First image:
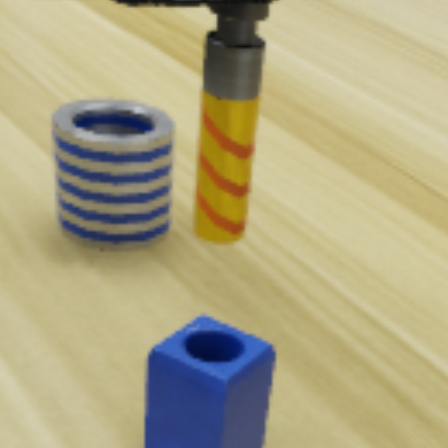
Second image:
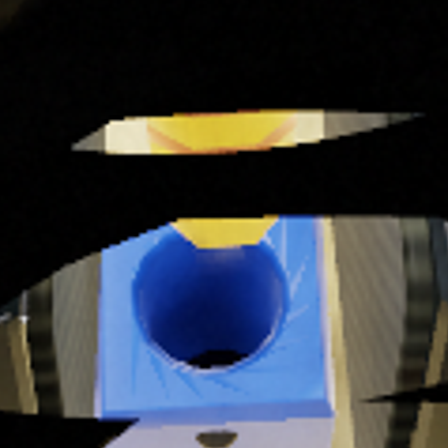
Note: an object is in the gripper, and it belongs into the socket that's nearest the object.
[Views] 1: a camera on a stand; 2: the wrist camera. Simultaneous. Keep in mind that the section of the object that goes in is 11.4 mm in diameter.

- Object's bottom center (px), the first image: (218, 232)
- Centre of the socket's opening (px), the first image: (213, 345)
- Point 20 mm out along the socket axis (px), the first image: (219, 273)
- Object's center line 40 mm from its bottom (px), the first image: (235, 44)
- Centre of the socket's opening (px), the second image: (210, 296)
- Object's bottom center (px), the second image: (223, 184)
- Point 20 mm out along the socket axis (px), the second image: (204, 229)
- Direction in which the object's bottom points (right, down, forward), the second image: [-0.03, 0.52, 0.85]
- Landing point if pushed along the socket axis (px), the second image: (229, 295)
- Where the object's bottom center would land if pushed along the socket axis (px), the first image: (209, 348)
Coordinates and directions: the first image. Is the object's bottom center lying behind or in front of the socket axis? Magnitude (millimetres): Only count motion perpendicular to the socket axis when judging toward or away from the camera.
In front, 1.6 mm
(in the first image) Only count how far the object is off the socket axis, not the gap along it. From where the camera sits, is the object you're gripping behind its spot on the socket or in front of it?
In front
